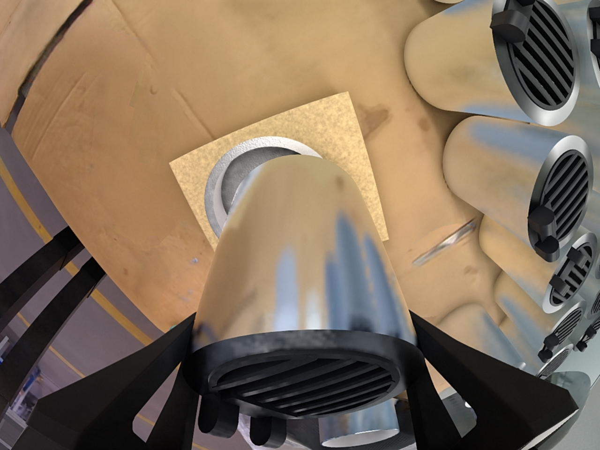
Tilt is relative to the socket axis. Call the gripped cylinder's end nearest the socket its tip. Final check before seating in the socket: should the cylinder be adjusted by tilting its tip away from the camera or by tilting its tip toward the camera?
It should be adjusted by tilting its tip 10° away from the camera.
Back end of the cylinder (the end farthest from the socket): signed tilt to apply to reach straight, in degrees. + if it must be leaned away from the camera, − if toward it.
-10°
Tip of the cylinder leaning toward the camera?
Yes
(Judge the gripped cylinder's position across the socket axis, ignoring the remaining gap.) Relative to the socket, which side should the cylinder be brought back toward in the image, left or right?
Left
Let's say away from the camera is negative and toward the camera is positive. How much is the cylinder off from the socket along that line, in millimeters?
+2.8 mm
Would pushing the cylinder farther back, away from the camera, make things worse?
No
